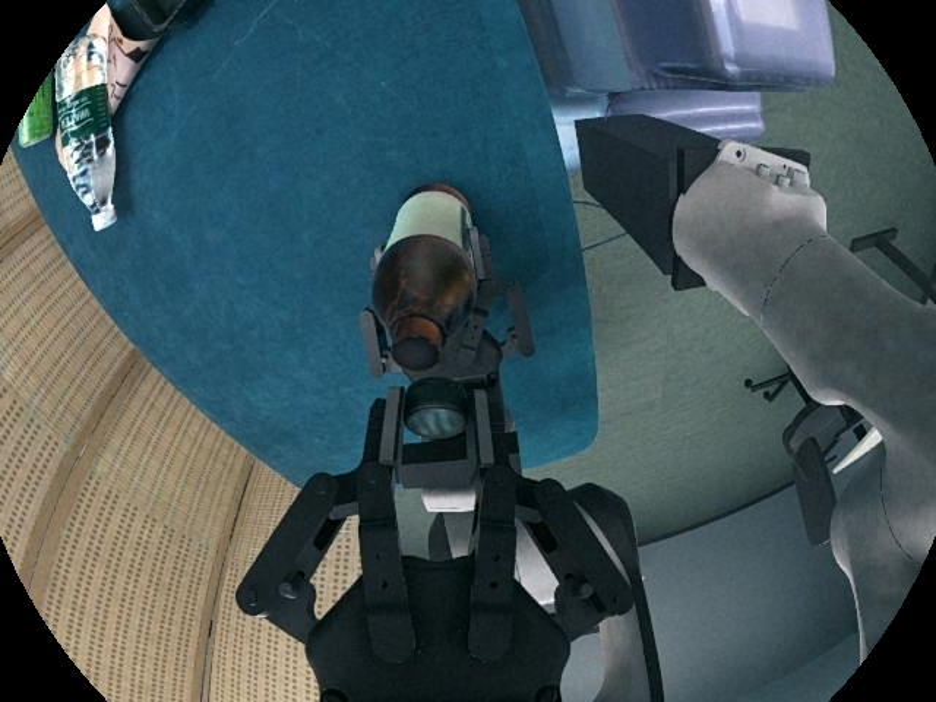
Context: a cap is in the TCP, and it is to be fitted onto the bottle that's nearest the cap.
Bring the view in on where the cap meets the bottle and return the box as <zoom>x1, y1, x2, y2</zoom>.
<zoom>340, 280, 520, 460</zoom>
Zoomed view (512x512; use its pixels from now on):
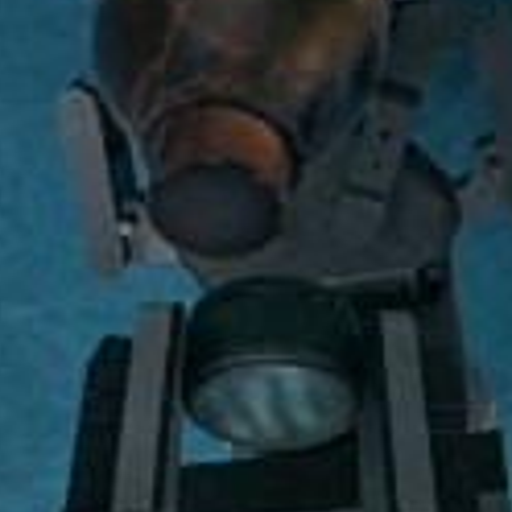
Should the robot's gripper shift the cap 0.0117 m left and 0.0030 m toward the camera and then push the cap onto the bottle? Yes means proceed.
Yes. It's already straight, so go ahead.
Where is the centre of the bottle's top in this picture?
(214, 211)
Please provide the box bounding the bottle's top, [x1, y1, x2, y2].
[145, 158, 284, 259]
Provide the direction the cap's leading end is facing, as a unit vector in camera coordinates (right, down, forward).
[-0.04, -0.71, 0.70]
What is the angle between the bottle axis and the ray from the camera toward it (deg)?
44 degrees
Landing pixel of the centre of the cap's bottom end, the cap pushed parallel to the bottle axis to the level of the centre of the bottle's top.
(278, 228)
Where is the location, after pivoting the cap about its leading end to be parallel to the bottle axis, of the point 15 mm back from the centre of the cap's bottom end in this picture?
(269, 404)
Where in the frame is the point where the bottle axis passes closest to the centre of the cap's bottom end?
(202, 312)
